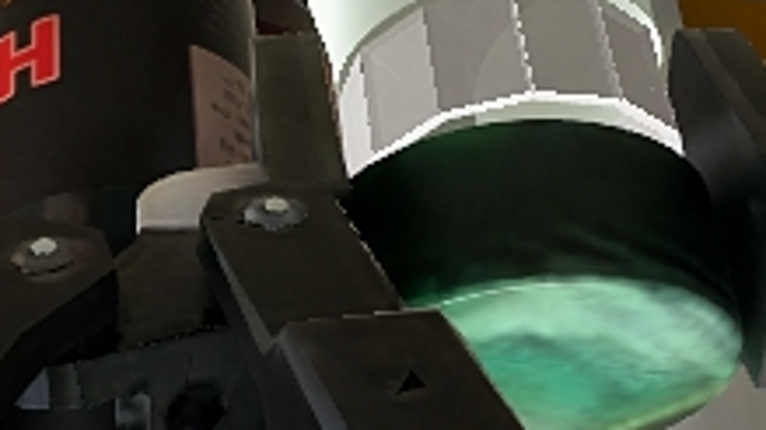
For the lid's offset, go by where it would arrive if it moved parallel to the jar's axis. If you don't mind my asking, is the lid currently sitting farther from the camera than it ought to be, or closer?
closer
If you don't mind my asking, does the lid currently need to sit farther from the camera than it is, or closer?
farther
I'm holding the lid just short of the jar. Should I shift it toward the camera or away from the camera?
I should shift it away from the camera.
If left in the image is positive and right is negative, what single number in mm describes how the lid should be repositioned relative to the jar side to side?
-2 mm
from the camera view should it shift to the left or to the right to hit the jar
to the right
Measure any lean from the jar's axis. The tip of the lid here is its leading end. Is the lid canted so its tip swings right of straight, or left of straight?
Right
